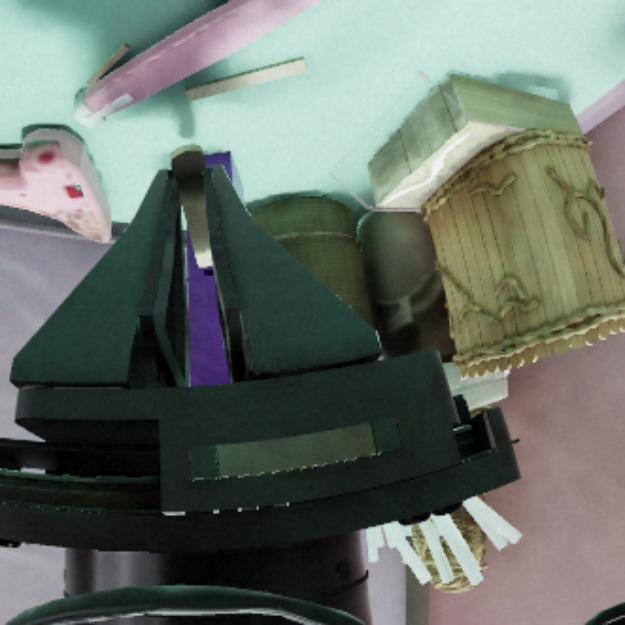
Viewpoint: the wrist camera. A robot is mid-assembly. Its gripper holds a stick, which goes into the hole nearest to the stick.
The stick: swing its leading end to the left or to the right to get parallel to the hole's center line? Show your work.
Leading end at (208, 264)
50 mm back along its center line: (201, 229)
If it were straight, that would be at (180, 228)
The difference has a component of 20.1 px to the right
At about 2.52 px/mm, that's 20.1 / 2.52 = 8.0 mm
Its back end leans asin(8.0 / 50) = 9° that way, so its leading end points to the left
Final answer: Right
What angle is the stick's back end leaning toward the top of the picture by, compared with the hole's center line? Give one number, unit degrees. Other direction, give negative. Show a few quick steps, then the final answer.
Leading end at (208, 264)
50 mm back along its center line: (201, 229)
If it were straight, that would be at (180, 228)
The difference has a component of 1.5 px toward the bottom of the picture
At about 2.41 px/mm, that's 1.5 / 2.41 = 0.6 mm
Its back end leans asin(0.6 / 50) = 1° that way, so its leading end points toward the top of the picture
Final answer: -1
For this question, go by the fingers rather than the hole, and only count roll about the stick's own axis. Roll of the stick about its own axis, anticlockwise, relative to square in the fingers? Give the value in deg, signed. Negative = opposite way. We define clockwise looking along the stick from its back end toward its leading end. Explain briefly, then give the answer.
Across its leading end, its midline runs from (201, 266) to (214, 262)
Square in the fingers, that would run from (201, 264) to (214, 263)
So it's rolled about 10° anticlockwise
Final answer: 10
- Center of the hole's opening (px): (214, 272)
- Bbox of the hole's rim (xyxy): [203, 268, 225, 276]
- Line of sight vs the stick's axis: 16°
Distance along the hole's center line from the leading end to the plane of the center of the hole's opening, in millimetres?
Hard to tell from this far: probably 0 to 24 mm. A closer look would help.
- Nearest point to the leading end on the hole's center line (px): (208, 264)
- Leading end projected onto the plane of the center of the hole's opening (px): (214, 271)
